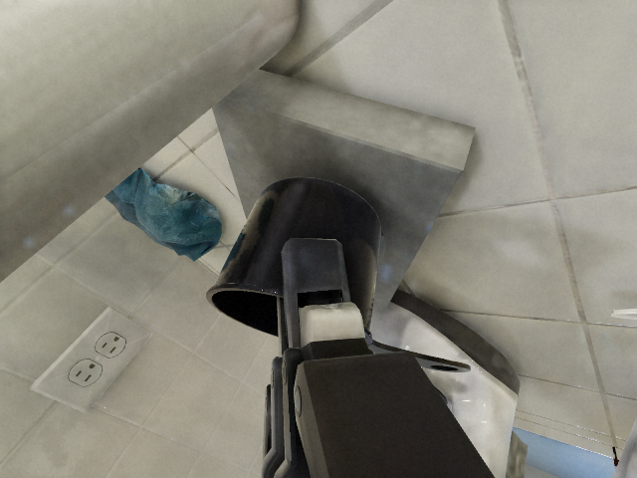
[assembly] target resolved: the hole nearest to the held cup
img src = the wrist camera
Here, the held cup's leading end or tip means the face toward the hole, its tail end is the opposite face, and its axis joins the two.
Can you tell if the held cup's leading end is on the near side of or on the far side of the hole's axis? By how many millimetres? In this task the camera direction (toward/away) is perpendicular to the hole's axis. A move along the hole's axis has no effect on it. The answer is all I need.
near side, 20.6 mm
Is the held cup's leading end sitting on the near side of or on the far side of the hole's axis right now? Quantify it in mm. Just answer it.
near side, 20.6 mm
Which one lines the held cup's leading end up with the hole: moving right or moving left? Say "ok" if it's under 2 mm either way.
right
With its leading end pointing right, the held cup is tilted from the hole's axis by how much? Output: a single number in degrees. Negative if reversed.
-12.6
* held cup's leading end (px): (319, 218)
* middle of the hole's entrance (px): (326, 230)
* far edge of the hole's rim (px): (311, 254)
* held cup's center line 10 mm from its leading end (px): (314, 232)
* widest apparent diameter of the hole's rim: 123 px
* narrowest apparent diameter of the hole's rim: 68 px
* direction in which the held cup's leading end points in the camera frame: [0.24, -0.83, 0.50]
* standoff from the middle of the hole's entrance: 8.8 mm
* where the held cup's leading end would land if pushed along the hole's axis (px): (325, 207)
